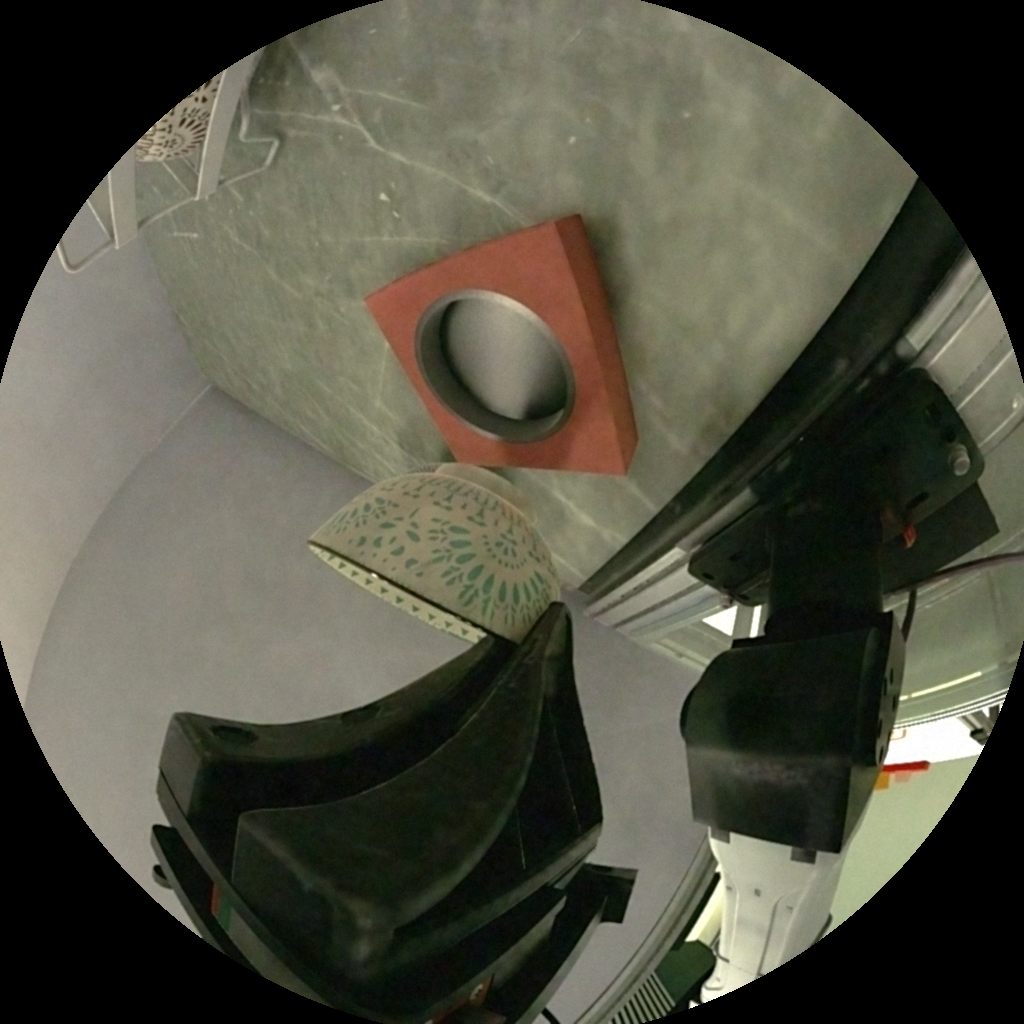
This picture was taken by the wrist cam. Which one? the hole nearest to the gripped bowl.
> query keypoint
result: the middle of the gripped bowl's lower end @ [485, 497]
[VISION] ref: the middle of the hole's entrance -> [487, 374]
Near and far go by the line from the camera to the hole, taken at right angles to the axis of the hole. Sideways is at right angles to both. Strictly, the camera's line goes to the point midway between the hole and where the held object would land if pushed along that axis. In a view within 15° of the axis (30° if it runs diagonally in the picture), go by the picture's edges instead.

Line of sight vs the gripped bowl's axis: 66°
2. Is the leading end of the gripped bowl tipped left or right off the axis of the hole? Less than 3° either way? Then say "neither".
Left
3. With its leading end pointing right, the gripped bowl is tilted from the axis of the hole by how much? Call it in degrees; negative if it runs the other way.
-6
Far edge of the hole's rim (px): [461, 417]
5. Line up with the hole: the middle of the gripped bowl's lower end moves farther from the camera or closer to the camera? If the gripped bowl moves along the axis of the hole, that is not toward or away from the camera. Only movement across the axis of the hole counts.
Closer
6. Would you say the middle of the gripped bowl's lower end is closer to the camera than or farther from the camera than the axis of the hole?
Farther
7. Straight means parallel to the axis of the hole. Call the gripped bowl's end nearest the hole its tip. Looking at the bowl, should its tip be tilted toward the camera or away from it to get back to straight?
away
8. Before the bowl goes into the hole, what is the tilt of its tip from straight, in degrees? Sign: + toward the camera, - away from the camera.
+4°
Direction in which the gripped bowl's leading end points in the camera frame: [0.39, -0.82, 0.41]
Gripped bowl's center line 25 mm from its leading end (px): [462, 542]
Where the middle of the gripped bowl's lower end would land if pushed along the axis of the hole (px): [522, 442]
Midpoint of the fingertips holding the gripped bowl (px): [542, 599]
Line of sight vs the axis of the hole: 45°
